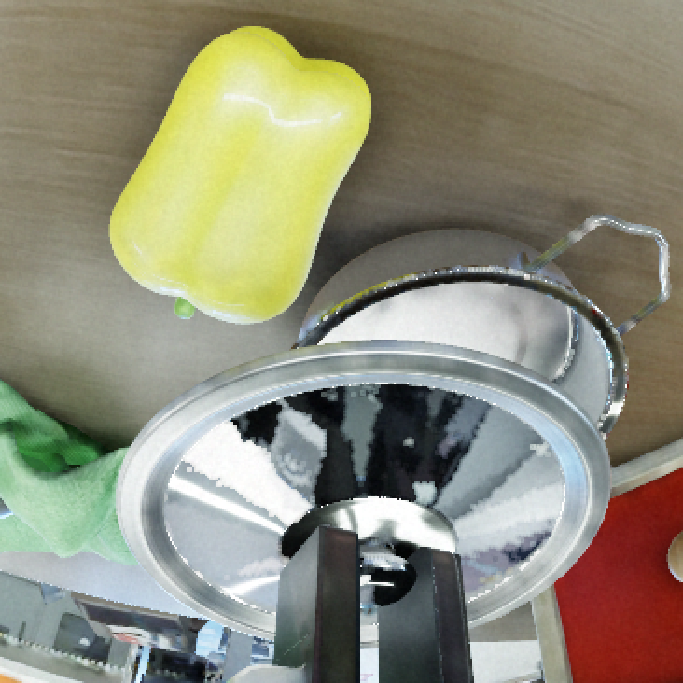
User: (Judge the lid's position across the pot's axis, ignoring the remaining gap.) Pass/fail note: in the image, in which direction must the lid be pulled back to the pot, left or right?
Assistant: Right
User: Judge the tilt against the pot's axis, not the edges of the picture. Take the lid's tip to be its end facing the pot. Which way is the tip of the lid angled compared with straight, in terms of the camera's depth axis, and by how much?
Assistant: Away from the camera, 5°
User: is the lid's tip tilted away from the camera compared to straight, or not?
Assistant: yes
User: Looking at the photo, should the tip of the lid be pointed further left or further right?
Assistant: It should be pointed further right.
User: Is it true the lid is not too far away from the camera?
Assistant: Yes
